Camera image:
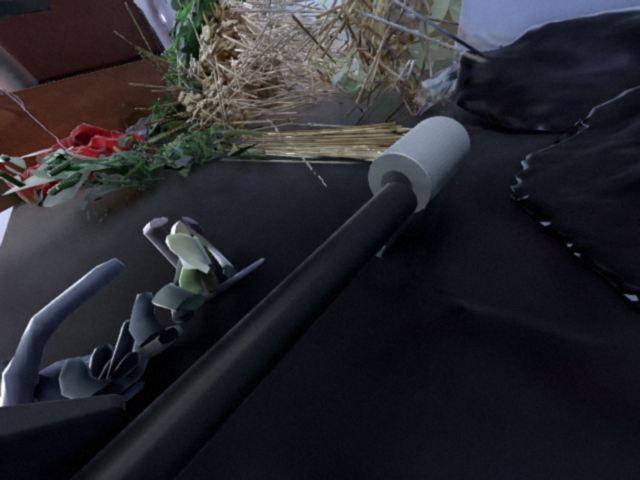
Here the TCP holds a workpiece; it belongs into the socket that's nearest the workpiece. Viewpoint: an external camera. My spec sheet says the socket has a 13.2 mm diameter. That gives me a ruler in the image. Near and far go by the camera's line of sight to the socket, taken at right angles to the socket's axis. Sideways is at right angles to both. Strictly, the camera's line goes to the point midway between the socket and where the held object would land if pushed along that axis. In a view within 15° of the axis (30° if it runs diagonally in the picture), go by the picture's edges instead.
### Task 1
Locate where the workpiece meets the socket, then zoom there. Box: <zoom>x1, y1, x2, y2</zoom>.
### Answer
<zoom>310, 100, 530, 320</zoom>
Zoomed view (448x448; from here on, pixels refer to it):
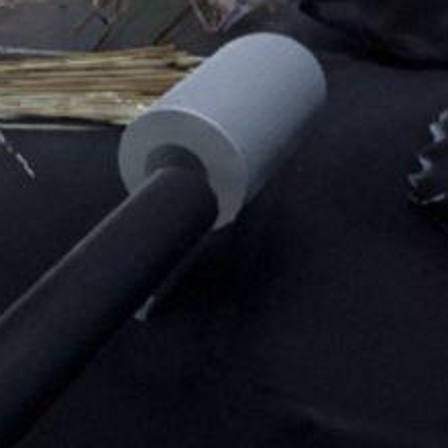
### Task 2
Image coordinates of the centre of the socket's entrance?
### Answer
(175, 176)
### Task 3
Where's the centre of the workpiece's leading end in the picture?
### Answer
(180, 202)
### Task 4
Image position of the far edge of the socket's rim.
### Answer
(157, 195)
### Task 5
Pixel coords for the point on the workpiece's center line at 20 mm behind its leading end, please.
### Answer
(101, 281)
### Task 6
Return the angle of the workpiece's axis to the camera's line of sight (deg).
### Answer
46
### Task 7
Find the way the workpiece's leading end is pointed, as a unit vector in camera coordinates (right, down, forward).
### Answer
[0.69, -0.62, 0.37]
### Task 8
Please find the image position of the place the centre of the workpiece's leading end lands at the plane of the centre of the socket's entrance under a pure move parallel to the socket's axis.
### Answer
(218, 163)
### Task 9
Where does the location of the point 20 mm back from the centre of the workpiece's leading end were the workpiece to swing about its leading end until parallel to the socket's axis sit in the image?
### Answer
(101, 282)
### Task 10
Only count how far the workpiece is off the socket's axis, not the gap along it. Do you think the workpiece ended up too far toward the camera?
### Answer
Yes
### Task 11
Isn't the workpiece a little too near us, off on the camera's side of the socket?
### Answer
Yes
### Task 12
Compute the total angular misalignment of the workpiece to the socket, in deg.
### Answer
0
